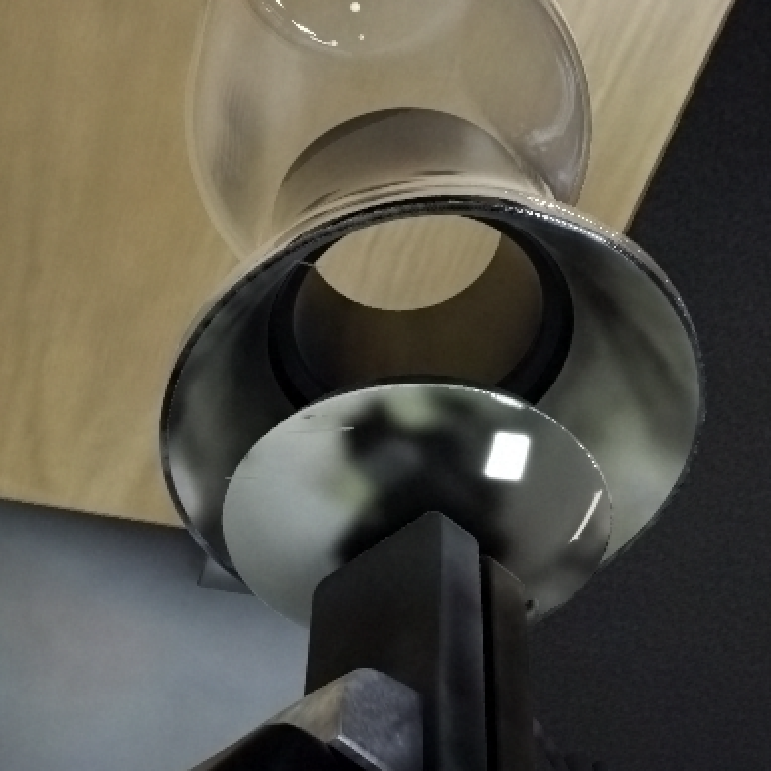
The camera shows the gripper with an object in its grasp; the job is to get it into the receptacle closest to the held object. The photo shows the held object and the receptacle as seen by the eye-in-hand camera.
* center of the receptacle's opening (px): [443, 439]

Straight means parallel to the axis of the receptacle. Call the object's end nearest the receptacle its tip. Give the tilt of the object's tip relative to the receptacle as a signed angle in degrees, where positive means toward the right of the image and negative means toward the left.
+6.0°

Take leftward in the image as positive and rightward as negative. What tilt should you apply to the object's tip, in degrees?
6.0°

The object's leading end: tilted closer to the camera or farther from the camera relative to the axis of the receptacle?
closer

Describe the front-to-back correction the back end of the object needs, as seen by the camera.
Leaning toward the camera
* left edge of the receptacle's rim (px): [178, 483]
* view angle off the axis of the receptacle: 39.8°
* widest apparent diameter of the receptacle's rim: 528 px
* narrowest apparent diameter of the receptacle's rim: 407 px
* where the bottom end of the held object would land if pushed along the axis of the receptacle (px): [408, 409]
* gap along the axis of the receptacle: 17.7 mm
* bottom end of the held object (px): [420, 490]
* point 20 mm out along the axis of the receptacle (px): [459, 532]
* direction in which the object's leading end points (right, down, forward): [-0.06, -0.61, 0.79]
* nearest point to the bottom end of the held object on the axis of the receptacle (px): [457, 520]

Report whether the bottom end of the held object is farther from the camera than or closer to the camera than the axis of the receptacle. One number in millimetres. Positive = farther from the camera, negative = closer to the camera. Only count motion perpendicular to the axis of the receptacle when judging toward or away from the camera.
-6.7

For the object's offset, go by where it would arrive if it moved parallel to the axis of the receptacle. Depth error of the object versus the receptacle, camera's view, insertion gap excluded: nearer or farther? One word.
nearer
